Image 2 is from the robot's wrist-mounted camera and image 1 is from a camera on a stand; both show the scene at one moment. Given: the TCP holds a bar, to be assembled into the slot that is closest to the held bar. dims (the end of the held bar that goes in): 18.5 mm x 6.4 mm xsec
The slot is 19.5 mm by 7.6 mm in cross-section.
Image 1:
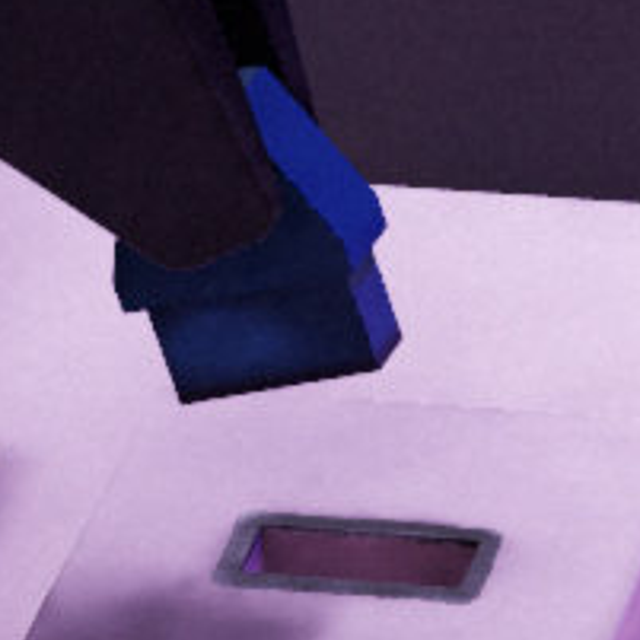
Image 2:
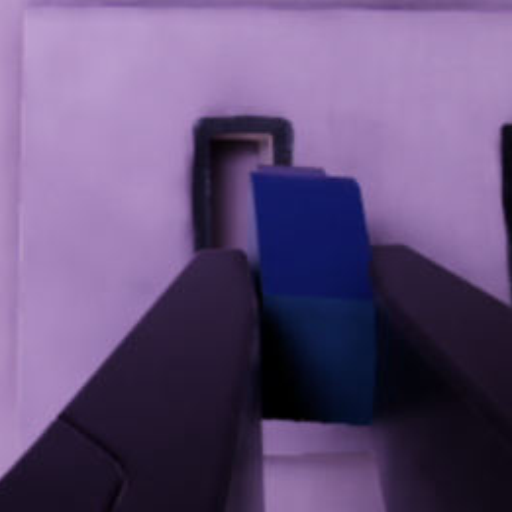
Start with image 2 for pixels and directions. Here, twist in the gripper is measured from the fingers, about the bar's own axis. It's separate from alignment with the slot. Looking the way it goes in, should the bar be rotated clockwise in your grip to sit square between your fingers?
No
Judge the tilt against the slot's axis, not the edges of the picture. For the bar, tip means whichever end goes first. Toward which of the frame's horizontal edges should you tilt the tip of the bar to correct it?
Toward the bottom edge
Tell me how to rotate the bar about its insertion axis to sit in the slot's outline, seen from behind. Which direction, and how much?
Counterclockwise, 3 degrees
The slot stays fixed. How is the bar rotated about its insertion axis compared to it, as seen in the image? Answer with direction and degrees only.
clockwise 3 degrees
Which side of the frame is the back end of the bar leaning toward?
Left
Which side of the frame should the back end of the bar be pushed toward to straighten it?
Right
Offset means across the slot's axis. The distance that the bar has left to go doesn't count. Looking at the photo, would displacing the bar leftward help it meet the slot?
Yes
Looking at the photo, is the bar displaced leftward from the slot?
No
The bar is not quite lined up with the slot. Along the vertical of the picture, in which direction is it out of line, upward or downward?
Downward
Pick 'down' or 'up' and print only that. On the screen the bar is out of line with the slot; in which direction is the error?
down
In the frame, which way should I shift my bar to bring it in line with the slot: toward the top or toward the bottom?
top
